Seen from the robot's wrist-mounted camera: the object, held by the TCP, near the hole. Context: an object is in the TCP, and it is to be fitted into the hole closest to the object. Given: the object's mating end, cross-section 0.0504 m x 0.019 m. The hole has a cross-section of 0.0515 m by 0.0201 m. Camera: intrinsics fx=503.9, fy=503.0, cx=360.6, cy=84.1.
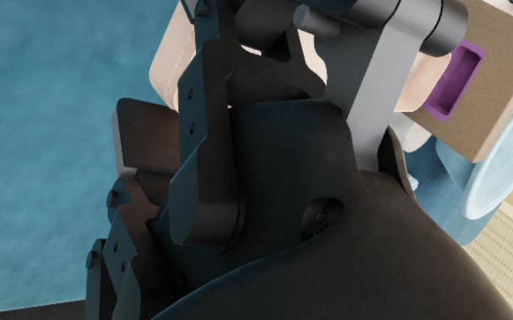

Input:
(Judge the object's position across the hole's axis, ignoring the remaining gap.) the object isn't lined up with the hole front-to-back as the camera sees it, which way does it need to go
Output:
forward, toward the camera

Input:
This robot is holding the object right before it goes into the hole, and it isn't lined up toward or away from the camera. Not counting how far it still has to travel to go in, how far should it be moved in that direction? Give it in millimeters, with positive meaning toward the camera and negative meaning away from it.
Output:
+5.4 mm

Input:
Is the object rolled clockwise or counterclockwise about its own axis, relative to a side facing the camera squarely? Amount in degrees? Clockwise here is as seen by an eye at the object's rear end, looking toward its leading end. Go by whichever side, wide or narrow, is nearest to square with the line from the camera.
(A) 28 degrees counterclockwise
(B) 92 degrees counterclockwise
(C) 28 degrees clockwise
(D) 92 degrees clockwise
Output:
C

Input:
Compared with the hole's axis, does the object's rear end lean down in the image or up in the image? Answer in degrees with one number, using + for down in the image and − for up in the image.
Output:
1

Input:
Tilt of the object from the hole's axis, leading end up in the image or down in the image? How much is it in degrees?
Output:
1 degree up

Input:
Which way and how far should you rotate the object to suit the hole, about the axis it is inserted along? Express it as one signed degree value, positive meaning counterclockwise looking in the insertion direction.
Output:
+4°
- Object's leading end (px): (427, 75)
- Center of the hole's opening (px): (453, 80)
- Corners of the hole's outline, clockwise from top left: (459, 43), (482, 56), (446, 117), (425, 103)
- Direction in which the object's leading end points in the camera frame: [0.55, 0.04, 0.83]
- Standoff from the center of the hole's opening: 32.1 mm
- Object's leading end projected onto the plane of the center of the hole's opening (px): (446, 78)
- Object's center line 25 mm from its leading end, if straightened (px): (410, 72)
